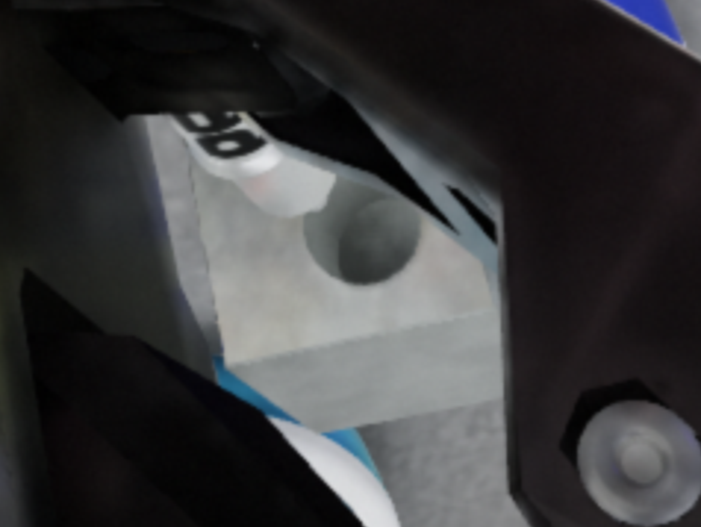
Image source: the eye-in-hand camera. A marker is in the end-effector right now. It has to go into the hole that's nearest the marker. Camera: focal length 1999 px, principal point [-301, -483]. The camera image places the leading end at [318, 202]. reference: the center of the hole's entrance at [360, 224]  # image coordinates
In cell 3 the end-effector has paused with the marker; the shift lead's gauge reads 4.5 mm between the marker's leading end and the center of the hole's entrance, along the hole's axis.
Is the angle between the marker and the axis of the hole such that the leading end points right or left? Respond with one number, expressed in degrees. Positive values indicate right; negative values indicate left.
2
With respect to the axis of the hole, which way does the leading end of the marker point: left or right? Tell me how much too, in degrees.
2° right
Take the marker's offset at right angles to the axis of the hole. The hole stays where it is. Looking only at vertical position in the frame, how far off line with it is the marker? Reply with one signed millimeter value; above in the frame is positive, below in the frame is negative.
+1.9 mm
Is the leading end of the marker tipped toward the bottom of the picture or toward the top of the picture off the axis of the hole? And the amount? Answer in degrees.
7° down
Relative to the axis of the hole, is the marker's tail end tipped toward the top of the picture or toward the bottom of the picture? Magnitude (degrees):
7° up
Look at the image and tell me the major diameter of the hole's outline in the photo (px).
121
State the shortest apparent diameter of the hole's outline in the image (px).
117
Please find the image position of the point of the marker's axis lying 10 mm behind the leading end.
[284, 164]
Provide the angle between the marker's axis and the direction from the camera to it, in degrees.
33
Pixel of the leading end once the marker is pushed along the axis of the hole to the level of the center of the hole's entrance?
[331, 214]
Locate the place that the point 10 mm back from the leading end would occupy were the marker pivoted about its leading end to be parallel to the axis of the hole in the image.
[288, 174]
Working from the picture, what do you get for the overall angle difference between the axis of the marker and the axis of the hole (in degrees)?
7
